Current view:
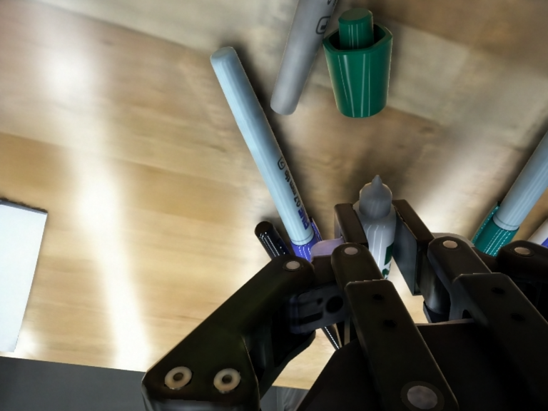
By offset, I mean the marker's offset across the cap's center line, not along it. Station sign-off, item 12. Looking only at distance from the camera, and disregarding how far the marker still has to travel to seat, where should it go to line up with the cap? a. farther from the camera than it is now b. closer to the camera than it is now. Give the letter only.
a
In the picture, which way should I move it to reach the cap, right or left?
left
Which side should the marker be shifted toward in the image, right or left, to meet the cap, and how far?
Left, 4.2 mm
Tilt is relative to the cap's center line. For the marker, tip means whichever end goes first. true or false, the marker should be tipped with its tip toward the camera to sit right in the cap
true
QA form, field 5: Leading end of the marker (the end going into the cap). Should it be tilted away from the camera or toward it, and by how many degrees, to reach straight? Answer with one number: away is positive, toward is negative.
-10.9°
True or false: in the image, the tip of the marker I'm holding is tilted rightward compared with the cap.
True
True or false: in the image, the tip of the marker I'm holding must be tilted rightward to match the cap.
False
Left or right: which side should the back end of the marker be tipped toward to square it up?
Right
